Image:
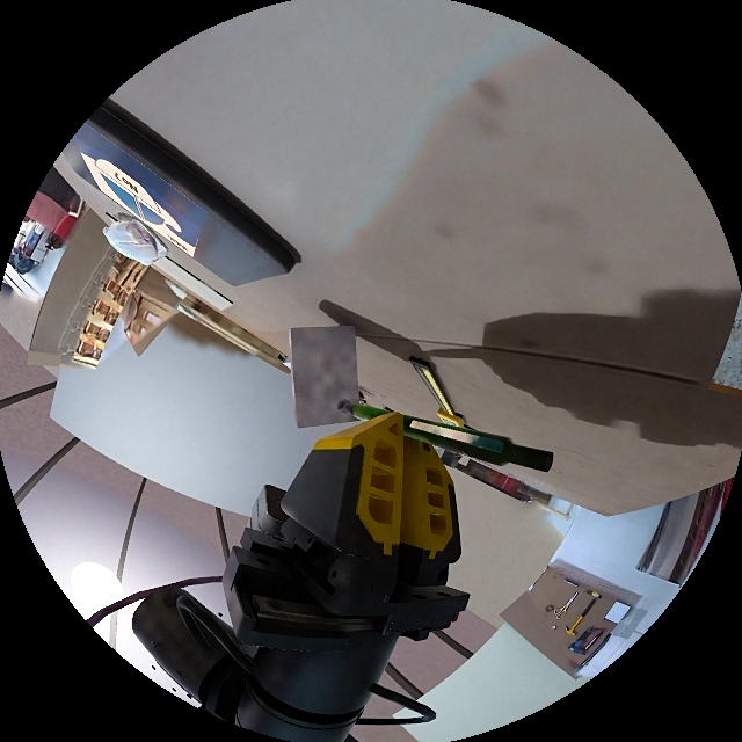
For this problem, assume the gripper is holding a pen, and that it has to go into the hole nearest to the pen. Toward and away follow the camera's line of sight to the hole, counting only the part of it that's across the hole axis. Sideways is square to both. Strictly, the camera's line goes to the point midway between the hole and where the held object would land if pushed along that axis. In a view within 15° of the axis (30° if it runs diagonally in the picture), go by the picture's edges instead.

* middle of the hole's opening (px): (344, 406)
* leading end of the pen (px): (346, 407)
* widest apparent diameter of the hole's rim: 15 px
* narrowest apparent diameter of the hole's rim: 14 px
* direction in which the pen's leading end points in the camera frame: [-0.45, 0.01, 0.89]
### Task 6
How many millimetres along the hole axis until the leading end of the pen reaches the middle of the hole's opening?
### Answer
Unclear from this far: roughly 0 to 19 mm. A closer look would help.
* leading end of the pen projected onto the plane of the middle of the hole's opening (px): (344, 405)
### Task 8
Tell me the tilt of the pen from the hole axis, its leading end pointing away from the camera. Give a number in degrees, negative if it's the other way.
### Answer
-4
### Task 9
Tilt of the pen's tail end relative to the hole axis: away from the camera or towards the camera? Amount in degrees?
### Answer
4 deg away
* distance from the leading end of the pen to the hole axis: 0.3 mm
